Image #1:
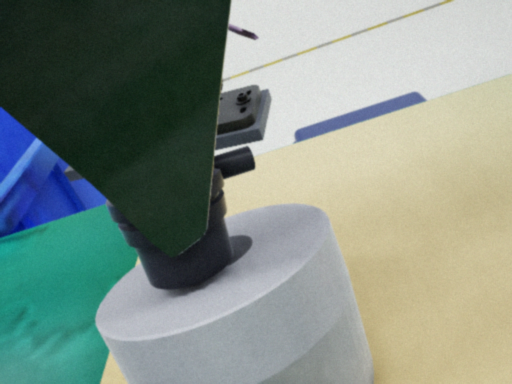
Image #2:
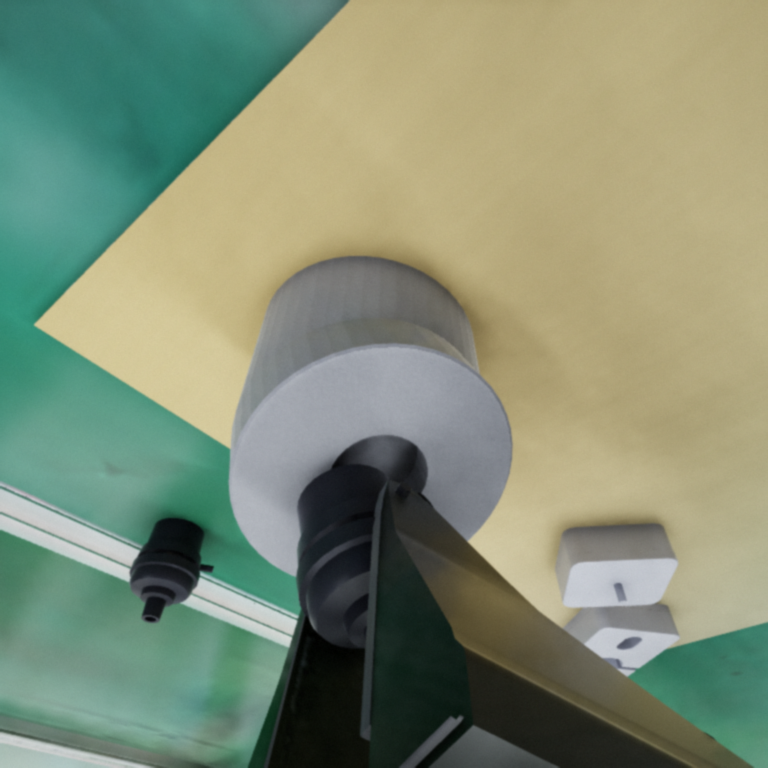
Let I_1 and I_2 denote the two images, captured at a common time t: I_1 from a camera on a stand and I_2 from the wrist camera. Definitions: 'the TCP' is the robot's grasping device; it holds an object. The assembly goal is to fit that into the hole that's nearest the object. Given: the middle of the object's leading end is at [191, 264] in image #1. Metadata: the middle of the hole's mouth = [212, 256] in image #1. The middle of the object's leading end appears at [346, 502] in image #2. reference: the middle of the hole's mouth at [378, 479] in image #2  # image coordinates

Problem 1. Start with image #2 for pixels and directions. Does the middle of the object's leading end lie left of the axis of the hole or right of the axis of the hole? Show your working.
Leading end at [346, 502], hole at [378, 479]
Gap along the axis ≈ 3.5 mm
Pushed straight in, it lands at [344, 495]
Its miss has a component of 37.5 px left
Scale that way ≈ 3.41 px/mm
Offset = 37.5 / 3.41 = 11.0 mm
=> Left
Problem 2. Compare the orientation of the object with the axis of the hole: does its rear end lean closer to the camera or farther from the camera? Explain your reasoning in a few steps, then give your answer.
Leading end at [346, 502]
20 mm back along its center line: [362, 556]
If it were straight, that would be at [358, 550]
The difference has a component of 7.6 px farther from the camera
At about 2.91 px/mm, that's 7.6 / 2.91 = 2.6 mm
Its rear end leans asin(2.6 / 20) = 7° that way, so its leading end points closer to the camera
=> Farther
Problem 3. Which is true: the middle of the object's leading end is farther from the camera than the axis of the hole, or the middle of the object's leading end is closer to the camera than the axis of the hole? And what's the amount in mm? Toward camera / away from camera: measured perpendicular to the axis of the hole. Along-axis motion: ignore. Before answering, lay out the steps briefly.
Image #2: leading end at [346, 502], hole at [378, 479]
Image #1: leading end at [191, 264], hole at [212, 256]
Let g be the gap along the axis, d the offset away from image #2's camera, and s the offset to the right in image #2
s ≈ -11.0 mm
In image #2 it looks 2.9 mm out along the axis: 0.61 g + 0.79 d + 0.04 s = 2.9
In image #1 it looks 0.5 mm out along the axis: 0.94 g - 0.25 d + 0.22 s = 0.5
Solving: g = 3.5 mm, d = 1.5 mm
=> 1.5 mm farther
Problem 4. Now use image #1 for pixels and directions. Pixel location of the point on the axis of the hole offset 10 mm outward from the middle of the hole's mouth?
[201, 231]
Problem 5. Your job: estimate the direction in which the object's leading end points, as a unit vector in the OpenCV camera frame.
[0.25, 0.92, 0.30]
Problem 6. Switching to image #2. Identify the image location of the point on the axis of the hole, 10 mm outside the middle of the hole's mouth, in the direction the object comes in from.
[386, 500]
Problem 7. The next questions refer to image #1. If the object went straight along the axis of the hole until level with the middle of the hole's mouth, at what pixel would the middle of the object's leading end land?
[195, 273]
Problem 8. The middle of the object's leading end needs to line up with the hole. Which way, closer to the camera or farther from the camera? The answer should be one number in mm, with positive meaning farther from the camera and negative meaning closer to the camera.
8.1
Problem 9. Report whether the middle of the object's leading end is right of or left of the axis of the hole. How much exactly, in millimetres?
7.5 mm left
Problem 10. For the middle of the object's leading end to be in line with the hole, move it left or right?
Right
